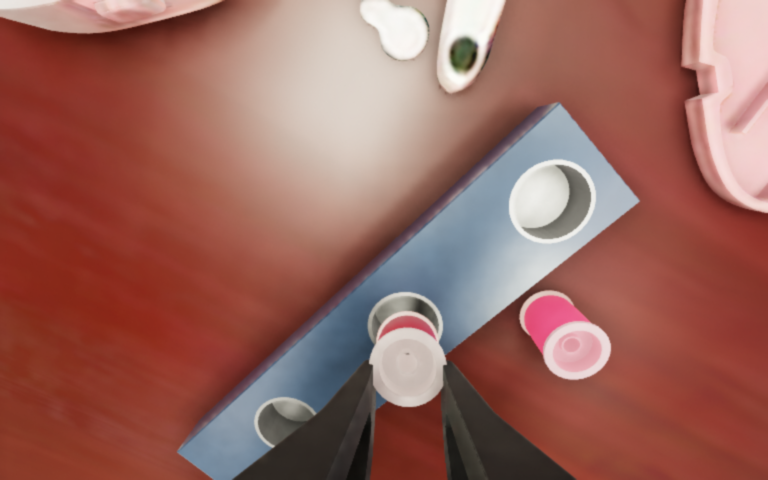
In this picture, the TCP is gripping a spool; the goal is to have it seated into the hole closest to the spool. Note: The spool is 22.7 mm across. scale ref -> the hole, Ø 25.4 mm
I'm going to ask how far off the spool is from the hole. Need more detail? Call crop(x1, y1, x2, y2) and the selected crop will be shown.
crop(330, 270, 500, 440)
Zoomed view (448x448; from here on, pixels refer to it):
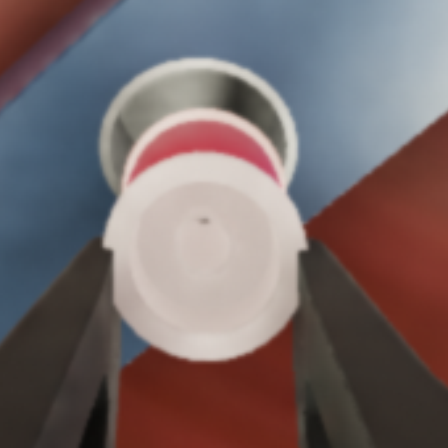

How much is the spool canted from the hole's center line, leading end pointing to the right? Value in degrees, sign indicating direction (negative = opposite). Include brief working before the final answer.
Leading end at [203, 189]
20 mm back along its center line: [204, 235]
If it were straight, that would be at [207, 281]
The difference has a component of 1.3 px to the left
At about 8.49 px/mm, that's 1.3 / 8.49 = 0.2 mm
Its rear end leans asin(0.2 / 20) = 1° that way, so its leading end points to the right
Final answer: 1

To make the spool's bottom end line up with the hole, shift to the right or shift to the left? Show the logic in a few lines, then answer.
Leading end at [203, 189], hole at [197, 149]
Gap along the axis ≈ 5.6 mm
Pushed straight in, it lands at [203, 168]
Its miss has a component of 4.8 px to the right
Scale that way ≈ 6.95 px/mm
Offset = 4.8 / 6.95 = 0.7 mm
Final answer: Left

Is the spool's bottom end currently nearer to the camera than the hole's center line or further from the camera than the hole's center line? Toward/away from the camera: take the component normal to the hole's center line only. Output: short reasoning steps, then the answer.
Leading end at [203, 189], hole at [197, 149]
Gap along the axis ≈ 5.6 mm
Pushed straight in, it lands at [203, 168]
Its miss has a component of 18.6 px further from the camera
Scale that way ≈ 6.2 px/mm
Offset = 18.6 / 6.2 = 3.0 mm
Final answer: Further

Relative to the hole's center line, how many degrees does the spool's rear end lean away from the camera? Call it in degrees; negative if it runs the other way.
-17

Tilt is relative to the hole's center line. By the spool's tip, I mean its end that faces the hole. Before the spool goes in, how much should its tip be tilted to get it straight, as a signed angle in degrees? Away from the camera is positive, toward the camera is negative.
-17°

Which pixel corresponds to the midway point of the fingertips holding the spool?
[205, 279]

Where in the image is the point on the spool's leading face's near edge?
[201, 106]

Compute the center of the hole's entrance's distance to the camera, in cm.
14.0 cm

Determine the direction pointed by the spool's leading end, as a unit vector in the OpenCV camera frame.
[0.06, 0.01, 1.00]

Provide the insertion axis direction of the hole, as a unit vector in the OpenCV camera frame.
[0.04, -0.27, 0.96]
